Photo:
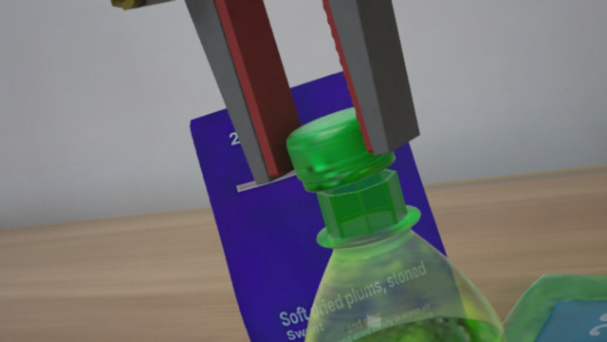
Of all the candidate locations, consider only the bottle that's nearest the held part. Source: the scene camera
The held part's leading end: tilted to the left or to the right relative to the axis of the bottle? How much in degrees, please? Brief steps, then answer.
Leading end at (350, 174)
10 mm back along its center line: (339, 142)
If it were straight, that would be at (341, 142)
The difference has a component of 2.4 px to the left
At about 3.43 px/mm, that's 2.4 / 3.43 = 0.7 mm
Its upper end leans asin(0.7 / 10) = 4° that way, so its leading end points to the right
Final answer: 4° right
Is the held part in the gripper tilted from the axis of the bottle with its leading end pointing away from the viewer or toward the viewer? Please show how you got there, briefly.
If it were straight, the held part would be seen about 76° from end-on
It's seen about 79° from end-on
Its upper end leans 79 - 76 = 3° away from the viewer, so its leading end points toward the viewer
Final answer: Toward
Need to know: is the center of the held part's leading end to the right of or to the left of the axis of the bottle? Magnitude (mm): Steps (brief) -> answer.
Leading end at (350, 174), bottle at (356, 182)
Gap along the axis ≈ 3.5 mm
Pushed straight on, it lands at (353, 185)
Its miss has a component of 3.7 px to the left
Scale that way ≈ 3.38 px/mm
Offset = 3.7 / 3.38 = 1.1 mm
Final answer: 1.1 mm left
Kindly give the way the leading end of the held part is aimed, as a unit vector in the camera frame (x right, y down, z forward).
[0.33, 0.92, 0.18]
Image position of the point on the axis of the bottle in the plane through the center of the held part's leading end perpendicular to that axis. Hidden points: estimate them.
(353, 170)
